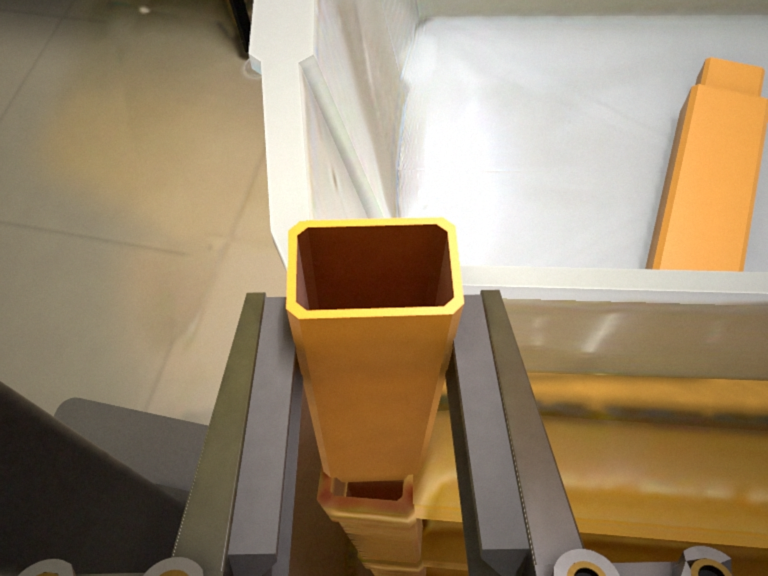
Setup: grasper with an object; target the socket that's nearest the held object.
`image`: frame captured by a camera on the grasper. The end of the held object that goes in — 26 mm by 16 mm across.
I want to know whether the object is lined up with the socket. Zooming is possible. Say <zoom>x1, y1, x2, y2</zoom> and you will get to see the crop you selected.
<zoom>270, 350, 490, 570</zoom>
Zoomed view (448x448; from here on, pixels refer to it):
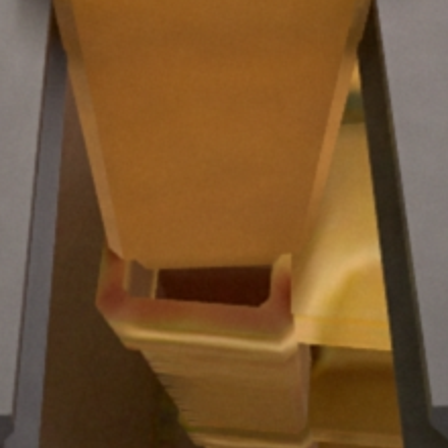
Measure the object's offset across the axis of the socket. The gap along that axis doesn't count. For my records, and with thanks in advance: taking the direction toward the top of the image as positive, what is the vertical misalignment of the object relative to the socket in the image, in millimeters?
+4 mm
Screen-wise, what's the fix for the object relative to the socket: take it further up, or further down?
Take it further down on the screen.
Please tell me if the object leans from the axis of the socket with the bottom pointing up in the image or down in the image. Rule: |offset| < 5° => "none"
none
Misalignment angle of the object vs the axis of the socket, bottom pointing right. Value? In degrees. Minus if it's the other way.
-5
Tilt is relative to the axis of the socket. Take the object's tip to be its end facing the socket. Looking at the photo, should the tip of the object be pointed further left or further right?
It should be pointed further right.
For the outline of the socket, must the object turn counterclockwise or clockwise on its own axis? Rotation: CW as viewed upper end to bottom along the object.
clockwise
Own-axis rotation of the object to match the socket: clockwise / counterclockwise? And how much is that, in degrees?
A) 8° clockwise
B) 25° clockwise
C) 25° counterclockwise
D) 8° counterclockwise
A
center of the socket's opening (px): x=199, y=255
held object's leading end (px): x=208, y=222
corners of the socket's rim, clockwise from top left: x=132, y=203, x=277, y=214, x=269, y=309, x=120, y=296
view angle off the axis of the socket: 14°
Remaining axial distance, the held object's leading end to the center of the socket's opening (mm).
Can't tell exactly when looking along the axis: probably 0 to 16 mm. A look from the side would settle it.
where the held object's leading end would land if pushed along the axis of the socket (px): x=211, y=231
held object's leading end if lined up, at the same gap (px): x=196, y=246
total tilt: 5°
